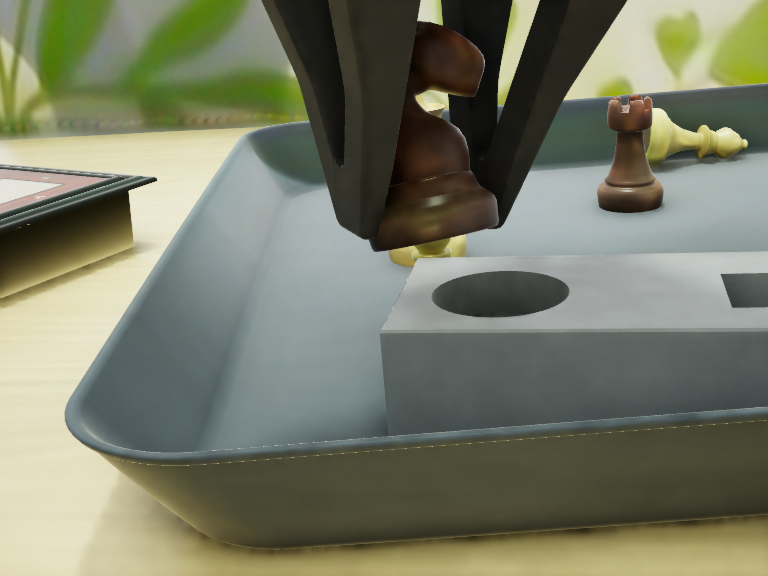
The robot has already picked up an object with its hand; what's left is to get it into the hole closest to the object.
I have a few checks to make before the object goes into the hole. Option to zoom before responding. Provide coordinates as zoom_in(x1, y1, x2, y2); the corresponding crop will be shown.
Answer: zoom_in(200, 30, 620, 450)
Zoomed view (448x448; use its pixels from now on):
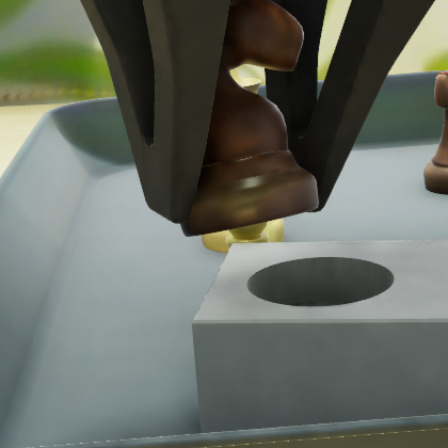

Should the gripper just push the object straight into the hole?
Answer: Not yet. Swing the object's upper end 8.7 degrees right and 13.7 degrees toward the camera, pivoting on its leading end. Shift the object 1.35 cm right and 0.85 cm away from the camera. Then slide it straight in.
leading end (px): (251, 222)
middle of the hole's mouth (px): (319, 280)
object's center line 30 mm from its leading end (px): (220, 76)
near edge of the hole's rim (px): (323, 306)
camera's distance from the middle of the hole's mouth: 23.7 cm
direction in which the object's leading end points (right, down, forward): [0.21, 0.97, 0.08]
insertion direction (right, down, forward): [0.08, 0.94, 0.32]
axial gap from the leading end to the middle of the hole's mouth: 1.62 cm
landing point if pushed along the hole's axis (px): (256, 297)
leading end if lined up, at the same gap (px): (316, 207)
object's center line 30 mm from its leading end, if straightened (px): (241, 74)
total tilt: 16.2 degrees
